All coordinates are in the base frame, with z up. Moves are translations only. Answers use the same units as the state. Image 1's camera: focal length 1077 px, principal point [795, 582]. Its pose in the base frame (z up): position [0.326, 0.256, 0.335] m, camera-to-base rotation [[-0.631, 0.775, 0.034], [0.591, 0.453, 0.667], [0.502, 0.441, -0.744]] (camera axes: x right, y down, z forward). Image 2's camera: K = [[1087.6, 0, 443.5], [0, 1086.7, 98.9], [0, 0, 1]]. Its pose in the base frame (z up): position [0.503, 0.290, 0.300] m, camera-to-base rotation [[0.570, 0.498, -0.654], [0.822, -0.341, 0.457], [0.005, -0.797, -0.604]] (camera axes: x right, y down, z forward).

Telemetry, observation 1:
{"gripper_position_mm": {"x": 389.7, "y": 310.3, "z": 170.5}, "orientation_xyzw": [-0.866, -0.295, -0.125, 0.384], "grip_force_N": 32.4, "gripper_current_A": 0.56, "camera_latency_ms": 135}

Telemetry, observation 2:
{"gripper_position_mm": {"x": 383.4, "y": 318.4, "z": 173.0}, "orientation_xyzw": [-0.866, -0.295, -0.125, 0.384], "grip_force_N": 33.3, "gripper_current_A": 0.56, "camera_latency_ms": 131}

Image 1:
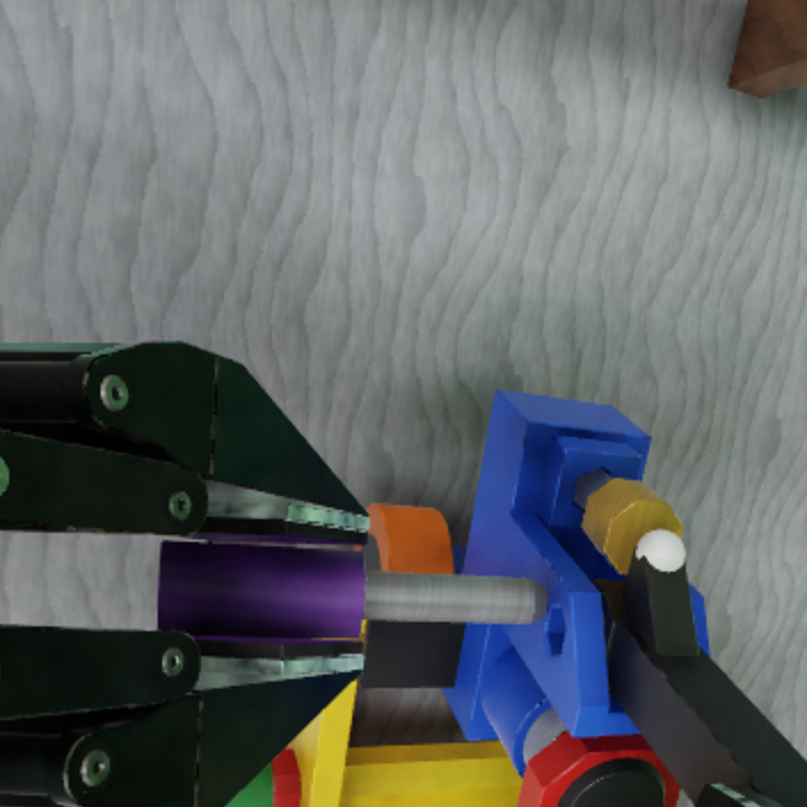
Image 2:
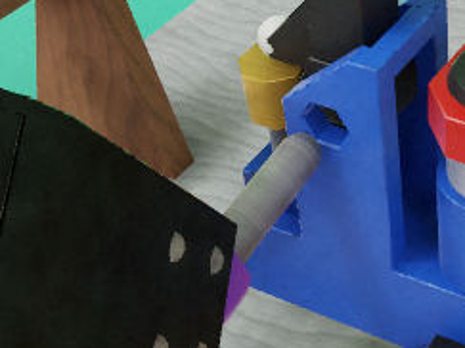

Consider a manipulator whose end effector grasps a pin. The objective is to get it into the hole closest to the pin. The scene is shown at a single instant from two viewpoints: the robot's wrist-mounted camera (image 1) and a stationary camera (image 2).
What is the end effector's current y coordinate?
318.4 mm

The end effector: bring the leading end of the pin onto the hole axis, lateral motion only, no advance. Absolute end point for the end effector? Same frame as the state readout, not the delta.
{"x": 386.3, "y": 319.8, "z": 177.7}

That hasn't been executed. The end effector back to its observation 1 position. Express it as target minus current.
{"x": 6.3, "y": -8.1, "z": -2.5}
